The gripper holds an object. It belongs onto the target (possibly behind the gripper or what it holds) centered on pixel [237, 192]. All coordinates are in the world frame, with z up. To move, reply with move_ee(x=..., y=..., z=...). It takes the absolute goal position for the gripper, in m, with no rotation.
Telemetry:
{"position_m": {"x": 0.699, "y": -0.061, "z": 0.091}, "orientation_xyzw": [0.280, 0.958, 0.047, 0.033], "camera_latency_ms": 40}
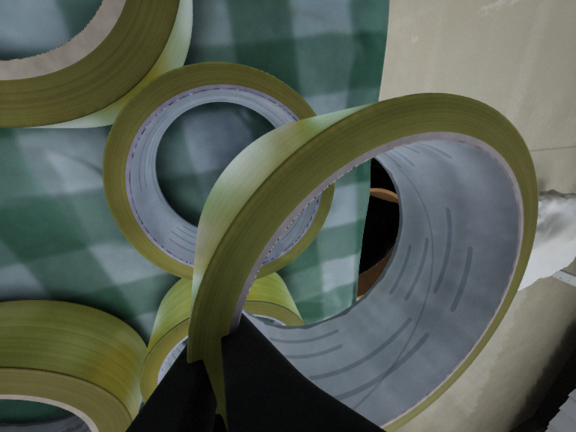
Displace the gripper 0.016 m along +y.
move_ee(x=0.699, y=-0.045, z=0.091)
